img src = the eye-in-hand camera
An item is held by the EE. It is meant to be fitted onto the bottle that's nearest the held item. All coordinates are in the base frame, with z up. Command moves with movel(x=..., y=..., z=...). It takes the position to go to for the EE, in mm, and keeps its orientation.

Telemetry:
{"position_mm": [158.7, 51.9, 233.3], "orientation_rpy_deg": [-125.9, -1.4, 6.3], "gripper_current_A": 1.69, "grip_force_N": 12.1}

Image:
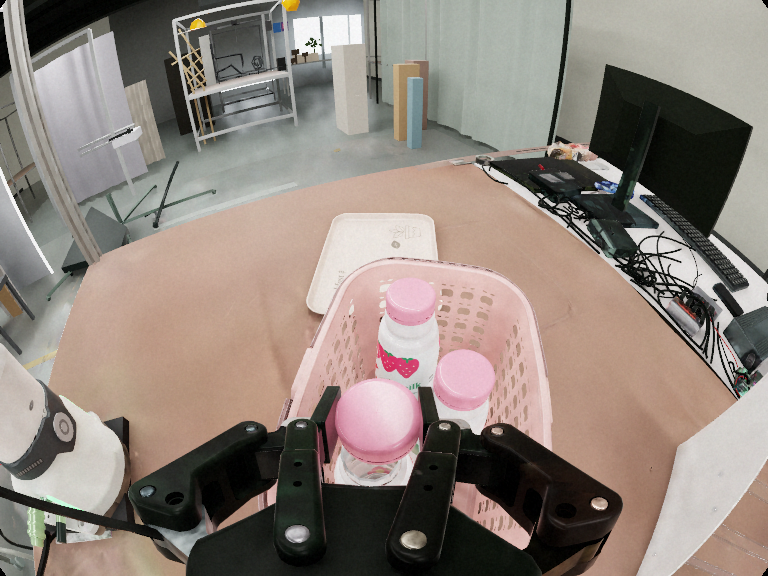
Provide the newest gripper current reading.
1.69 A

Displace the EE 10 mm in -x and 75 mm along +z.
movel(x=148.7, y=51.9, z=308.3)
